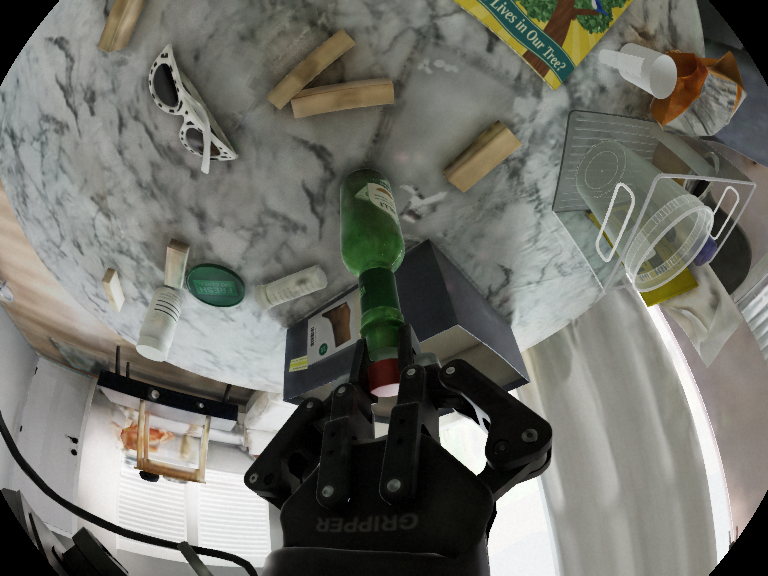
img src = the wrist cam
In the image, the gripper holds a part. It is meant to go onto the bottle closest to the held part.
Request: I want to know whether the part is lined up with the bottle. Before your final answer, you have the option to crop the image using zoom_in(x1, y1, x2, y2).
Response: zoom_in(340, 320, 440, 420)
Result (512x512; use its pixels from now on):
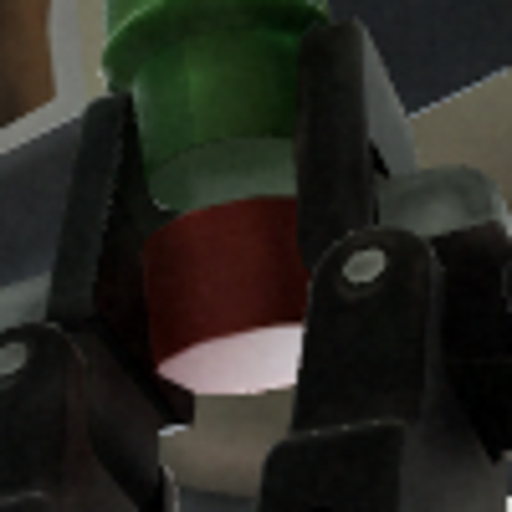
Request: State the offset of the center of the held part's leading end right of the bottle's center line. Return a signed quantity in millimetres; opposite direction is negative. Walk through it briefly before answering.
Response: Leading end at [247, 238], bottle at [236, 179]
Gap along the axis ≈ 7.0 mm
Pushed straight on, it lands at [240, 181]
Its miss has a component of 3.1 px right
Scale that way ≈ 8.99 px/mm
Offset = 3.1 / 8.99 = 0.3 mm
Answer: +0.3
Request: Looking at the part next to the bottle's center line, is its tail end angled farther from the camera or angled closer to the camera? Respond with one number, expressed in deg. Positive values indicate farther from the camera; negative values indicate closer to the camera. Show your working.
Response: Leading end at [247, 238]
10 mm back along its center line: [260, 323]
If it were straight, that would be at [258, 322]
The difference has a component of 1.1 px farther from the camera
At about 3.22 px/mm, that's 1.1 / 3.22 = 0.3 mm
Its tail end leans asin(0.3 / 10) = 2° that way, so its leading end points closer to the camera
Answer: +2
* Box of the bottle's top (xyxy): [145, 136, 328, 218]
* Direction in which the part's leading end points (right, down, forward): [-0.14, -0.79, 0.60]
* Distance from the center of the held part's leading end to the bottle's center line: 0.8 mm
